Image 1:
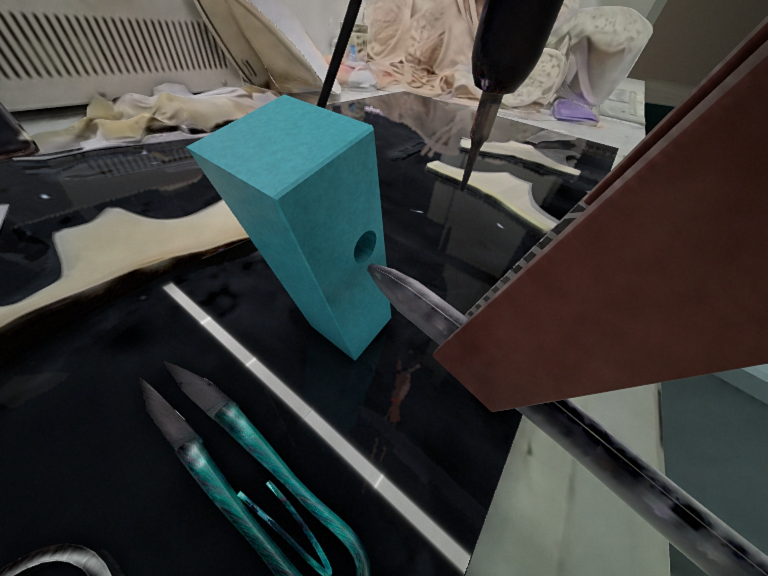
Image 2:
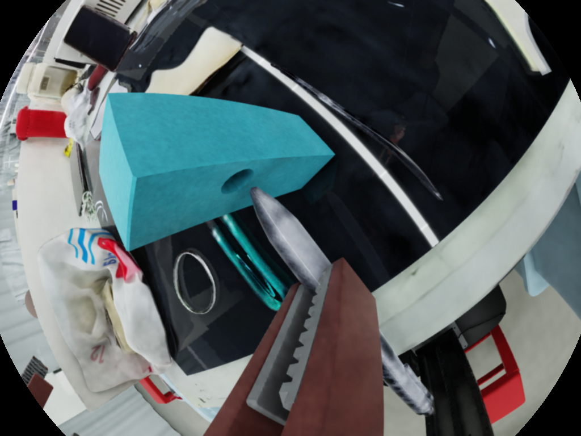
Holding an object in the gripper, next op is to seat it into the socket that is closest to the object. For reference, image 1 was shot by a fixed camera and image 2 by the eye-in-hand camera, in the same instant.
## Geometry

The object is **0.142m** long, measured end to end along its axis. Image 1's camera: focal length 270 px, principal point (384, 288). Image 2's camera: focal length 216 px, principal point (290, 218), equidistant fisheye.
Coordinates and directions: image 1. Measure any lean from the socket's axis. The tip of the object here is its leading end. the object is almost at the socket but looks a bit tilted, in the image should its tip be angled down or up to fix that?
its tip should be angled down.

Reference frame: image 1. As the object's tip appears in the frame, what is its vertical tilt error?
Tip tilted up

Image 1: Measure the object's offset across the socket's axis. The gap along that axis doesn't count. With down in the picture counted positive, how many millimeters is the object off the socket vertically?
4.4 mm

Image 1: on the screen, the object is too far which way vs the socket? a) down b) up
a

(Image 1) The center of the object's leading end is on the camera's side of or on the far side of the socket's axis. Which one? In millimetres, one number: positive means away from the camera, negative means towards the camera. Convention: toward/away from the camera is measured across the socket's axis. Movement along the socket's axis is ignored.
4.1

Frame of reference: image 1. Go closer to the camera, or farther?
Closer.

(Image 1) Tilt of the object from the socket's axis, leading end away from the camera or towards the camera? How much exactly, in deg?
Towards, 3°

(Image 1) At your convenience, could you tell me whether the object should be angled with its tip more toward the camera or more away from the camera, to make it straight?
Away

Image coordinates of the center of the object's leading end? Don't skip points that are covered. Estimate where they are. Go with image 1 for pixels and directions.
(367, 265)

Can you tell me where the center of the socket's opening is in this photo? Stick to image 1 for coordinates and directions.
(365, 247)

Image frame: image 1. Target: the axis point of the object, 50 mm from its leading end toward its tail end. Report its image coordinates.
(508, 377)

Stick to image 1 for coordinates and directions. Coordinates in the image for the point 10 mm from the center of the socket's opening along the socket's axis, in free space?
(391, 262)

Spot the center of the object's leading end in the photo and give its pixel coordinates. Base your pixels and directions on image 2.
(251, 187)

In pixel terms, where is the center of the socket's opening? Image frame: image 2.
(237, 181)

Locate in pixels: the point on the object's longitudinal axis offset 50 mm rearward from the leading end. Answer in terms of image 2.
(346, 311)

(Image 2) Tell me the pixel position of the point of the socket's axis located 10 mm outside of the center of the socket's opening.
(258, 209)

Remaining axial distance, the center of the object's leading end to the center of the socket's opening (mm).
1.7 mm

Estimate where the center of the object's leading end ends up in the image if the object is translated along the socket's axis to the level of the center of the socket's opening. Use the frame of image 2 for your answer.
(248, 183)

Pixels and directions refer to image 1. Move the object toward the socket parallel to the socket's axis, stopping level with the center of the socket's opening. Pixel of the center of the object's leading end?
(363, 262)
